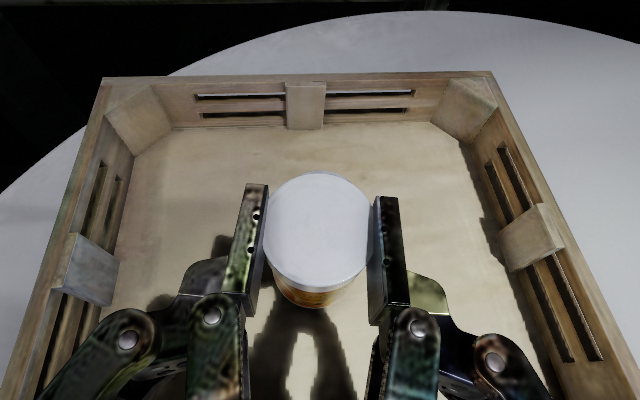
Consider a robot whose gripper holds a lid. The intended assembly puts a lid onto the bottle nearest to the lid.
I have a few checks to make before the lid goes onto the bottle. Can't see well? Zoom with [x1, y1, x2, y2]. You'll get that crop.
[140, 30, 510, 400]
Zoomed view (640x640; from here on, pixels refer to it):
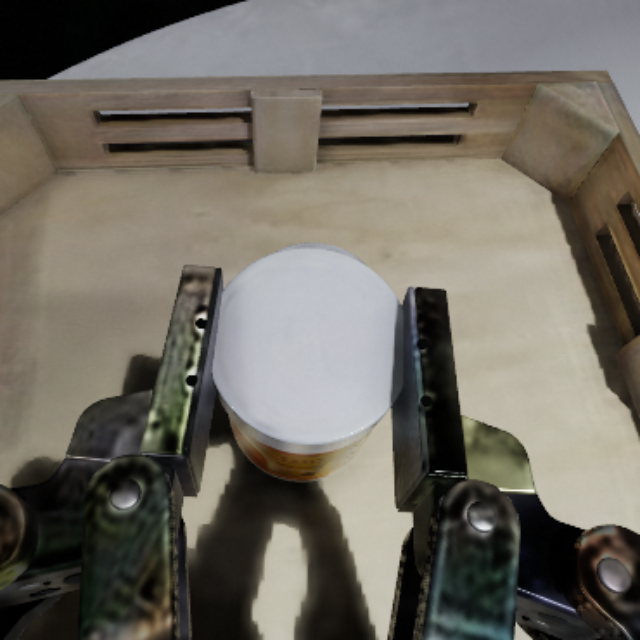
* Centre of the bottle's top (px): (315, 297)
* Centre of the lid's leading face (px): (306, 356)
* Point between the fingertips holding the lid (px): (311, 300)
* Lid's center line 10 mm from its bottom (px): (309, 341)
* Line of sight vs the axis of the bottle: 28.8 deg
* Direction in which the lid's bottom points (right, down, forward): [-0.07, 0.39, 0.92]
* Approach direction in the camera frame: [-0.05, 0.48, 0.87]
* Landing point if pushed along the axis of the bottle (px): (303, 383)
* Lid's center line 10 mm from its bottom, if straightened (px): (309, 336)
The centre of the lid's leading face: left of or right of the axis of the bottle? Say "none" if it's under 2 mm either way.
none
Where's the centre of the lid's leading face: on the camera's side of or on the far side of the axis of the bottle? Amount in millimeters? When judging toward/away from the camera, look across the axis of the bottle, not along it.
Camera's side, 23.1 mm
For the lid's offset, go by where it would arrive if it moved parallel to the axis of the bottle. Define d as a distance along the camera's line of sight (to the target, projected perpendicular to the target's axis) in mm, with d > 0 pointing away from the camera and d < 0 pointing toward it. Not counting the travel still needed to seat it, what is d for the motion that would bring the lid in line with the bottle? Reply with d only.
23.1
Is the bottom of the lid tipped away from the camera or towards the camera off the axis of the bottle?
Away
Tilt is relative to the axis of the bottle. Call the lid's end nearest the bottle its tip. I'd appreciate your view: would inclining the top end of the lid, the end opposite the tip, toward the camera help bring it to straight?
No
